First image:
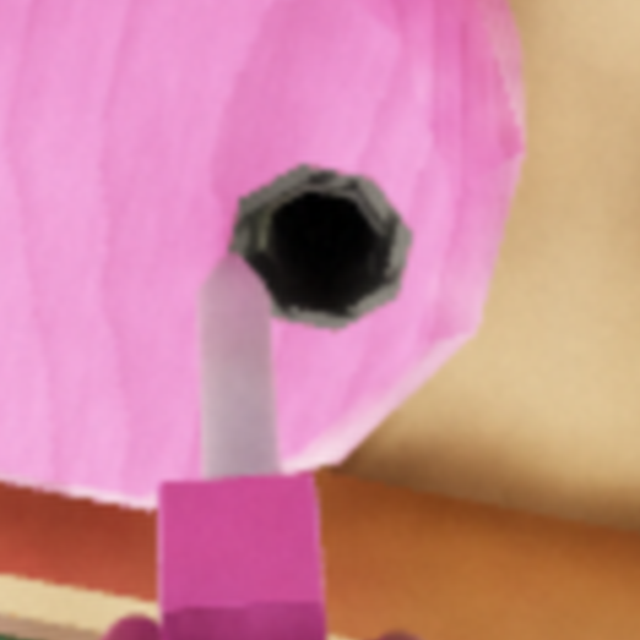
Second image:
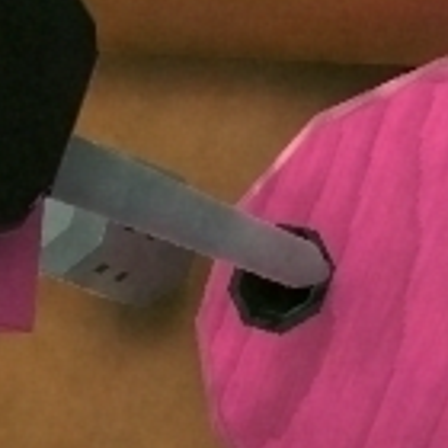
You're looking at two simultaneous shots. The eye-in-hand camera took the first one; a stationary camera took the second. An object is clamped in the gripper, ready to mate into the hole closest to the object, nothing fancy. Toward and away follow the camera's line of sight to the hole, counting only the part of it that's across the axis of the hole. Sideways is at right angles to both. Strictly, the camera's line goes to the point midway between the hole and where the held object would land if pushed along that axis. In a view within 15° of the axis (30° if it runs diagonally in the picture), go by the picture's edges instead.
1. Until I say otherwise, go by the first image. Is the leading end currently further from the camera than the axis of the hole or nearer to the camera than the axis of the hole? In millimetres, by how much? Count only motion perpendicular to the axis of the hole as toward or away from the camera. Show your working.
The first image: leading end at (231, 265), hole at (319, 249)
The second image: leading end at (321, 273), hole at (279, 278)
Let g be the gap along the axis, d the offset away from the first image's camera, and s the offset to the right in the first image
s ≈ -4.8 mm
In the first image it looks 1.2 mm out along the axis: 0.48 g + 0.88 d + 0.02 s = 1.2
In the second image it looks -1.9 mm across the axis (down is positive): -0.96 d + 0.27 s = -1.9
Solving: g = 1.5 mm, d = 0.6 mm
So: 0.6 mm further
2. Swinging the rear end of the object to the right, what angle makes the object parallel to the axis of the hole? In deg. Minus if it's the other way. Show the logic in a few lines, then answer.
Leading end at (231, 265)
30 mm back along its center line: (247, 574)
If it were straight, that would be at (196, 571)
The difference has a component of 51.1 px to the right
At about 20.8 px/mm, that's 51.1 / 20.8 = 2.5 mm
Its rear end leans asin(2.5 / 30) = 5° that way, so its leading end points to the left
So: -5
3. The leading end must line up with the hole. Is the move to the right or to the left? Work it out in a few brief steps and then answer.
Leading end at (231, 265), hole at (319, 249)
Gap along the axis ≈ 1.7 mm
Pushed straight in, it lands at (232, 250)
Its miss has a component of 86.4 px to the left
Scale that way ≈ 17.87 px/mm
Offset = 86.4 / 17.87 = 4.8 mm
So: Right
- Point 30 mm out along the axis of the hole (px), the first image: (298, 550)
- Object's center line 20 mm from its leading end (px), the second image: (192, 219)
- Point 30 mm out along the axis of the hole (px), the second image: (86, 196)
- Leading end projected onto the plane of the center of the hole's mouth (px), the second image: (329, 277)
